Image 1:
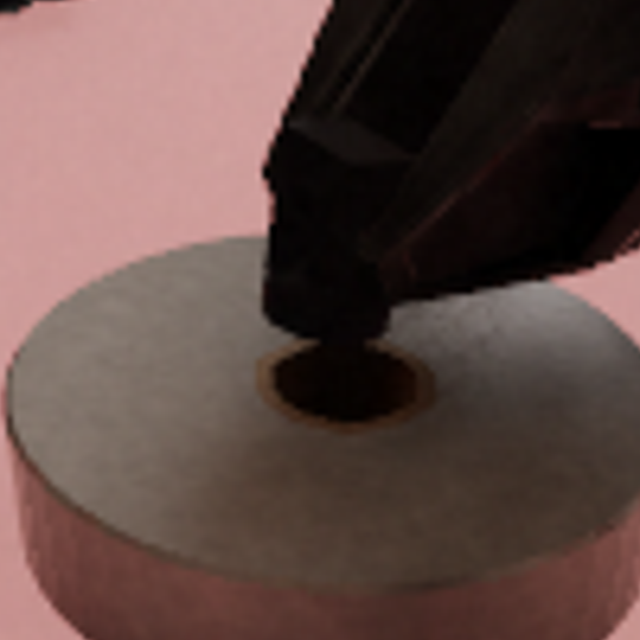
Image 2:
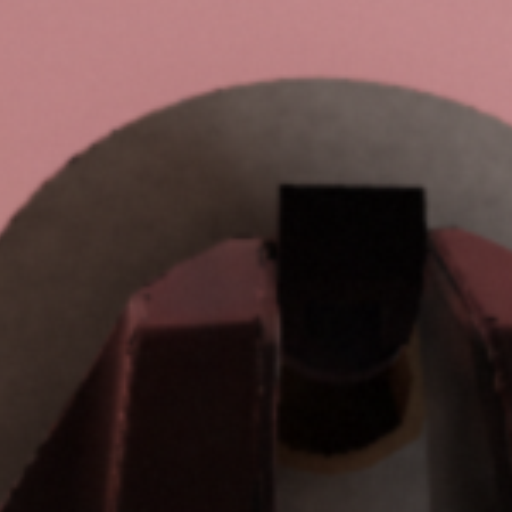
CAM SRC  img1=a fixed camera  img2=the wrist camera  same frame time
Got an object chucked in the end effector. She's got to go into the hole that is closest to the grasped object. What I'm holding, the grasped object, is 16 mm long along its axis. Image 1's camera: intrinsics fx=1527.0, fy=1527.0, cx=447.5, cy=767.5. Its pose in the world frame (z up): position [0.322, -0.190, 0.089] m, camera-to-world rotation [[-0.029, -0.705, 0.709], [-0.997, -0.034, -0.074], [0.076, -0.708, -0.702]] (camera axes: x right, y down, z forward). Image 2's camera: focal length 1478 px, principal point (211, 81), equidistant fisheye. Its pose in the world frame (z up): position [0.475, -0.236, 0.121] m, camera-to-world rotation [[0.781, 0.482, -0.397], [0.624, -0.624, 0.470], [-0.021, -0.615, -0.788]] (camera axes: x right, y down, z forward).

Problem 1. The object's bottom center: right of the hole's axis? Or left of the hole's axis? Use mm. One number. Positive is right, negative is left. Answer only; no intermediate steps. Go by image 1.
-2.1
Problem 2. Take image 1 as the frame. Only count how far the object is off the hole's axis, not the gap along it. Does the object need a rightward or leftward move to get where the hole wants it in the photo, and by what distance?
Rightward, 2.1 mm
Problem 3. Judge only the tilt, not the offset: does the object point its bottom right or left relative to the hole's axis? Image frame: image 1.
left
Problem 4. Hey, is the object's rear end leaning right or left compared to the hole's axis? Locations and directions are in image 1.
right
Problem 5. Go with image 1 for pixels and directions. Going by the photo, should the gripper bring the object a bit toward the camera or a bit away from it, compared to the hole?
A bit away from the camera, 0.8 mm.
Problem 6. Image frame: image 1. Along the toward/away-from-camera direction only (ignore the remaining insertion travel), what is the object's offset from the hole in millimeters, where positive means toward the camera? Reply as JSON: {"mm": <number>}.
{"mm": 0.8}
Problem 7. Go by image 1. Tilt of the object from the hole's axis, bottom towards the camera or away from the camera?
towards
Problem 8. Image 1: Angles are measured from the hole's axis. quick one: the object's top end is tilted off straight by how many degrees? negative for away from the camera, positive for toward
-6°
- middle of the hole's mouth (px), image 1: (345, 381)
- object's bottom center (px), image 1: (323, 322)
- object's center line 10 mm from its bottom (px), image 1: (339, 211)
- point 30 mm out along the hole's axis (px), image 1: (356, 44)
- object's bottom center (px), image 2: (338, 315)
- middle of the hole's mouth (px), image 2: (326, 377)
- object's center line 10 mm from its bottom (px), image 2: (346, 266)
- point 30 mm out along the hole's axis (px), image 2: (347, 163)
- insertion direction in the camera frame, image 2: [0.02, 0.62, 0.79]
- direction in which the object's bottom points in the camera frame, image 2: [0.02, 0.49, 0.87]
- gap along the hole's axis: 6.3 mm
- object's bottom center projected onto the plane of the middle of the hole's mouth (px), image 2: (334, 353)
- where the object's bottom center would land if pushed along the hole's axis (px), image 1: (322, 384)
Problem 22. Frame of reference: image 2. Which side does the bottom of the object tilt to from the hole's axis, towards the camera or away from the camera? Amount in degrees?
8° away
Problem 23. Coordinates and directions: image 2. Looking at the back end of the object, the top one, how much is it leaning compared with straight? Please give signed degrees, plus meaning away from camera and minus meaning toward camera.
-8°
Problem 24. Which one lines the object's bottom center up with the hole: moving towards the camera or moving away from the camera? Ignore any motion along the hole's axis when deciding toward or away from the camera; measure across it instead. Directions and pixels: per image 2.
towards
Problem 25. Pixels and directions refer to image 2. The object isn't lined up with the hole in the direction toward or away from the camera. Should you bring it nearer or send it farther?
Nearer
